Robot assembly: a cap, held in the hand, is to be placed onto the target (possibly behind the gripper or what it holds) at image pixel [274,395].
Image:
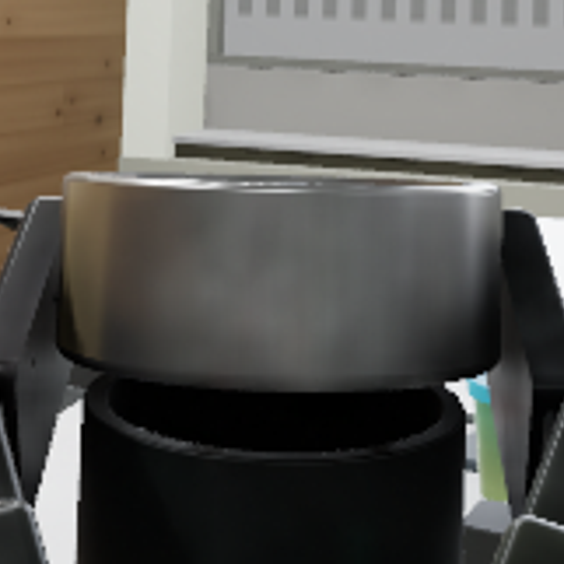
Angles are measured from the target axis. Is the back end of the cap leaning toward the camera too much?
No
